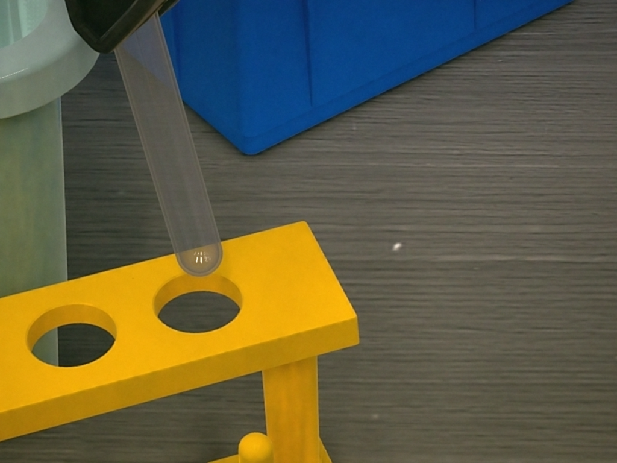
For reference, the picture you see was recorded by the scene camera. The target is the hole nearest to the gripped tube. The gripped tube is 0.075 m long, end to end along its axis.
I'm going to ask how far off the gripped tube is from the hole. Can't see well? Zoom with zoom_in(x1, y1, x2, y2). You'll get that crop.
zoom_in(100, 90, 360, 350)
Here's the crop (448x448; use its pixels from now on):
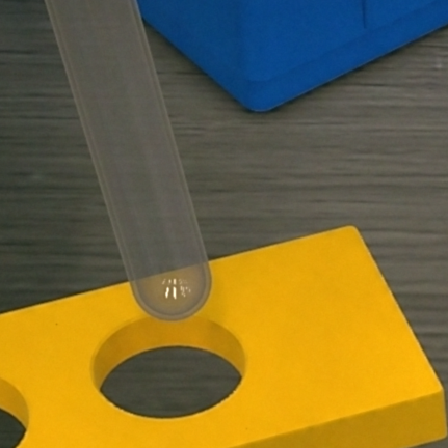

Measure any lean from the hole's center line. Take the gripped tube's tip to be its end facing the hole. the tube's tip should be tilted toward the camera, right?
no

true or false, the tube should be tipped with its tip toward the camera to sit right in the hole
false

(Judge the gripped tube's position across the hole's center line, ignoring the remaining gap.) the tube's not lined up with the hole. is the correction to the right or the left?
to the left

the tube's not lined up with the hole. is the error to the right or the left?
to the right

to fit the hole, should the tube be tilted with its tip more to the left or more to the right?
left

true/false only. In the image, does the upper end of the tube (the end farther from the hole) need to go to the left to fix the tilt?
false

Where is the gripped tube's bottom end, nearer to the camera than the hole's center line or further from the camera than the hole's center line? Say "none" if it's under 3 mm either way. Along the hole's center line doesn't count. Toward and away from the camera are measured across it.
further

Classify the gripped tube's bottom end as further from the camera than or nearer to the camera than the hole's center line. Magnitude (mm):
5.1 mm further
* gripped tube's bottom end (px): (180, 313)
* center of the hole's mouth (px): (169, 363)
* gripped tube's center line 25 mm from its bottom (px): (138, 167)
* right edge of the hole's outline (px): (245, 356)
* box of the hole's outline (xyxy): [92, 311, 245, 417]
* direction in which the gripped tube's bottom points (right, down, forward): [0.21, 0.82, 0.53]
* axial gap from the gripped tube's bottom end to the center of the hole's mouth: 4.6 mm
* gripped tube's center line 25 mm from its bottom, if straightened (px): (169, 180)
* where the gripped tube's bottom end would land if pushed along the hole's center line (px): (182, 337)
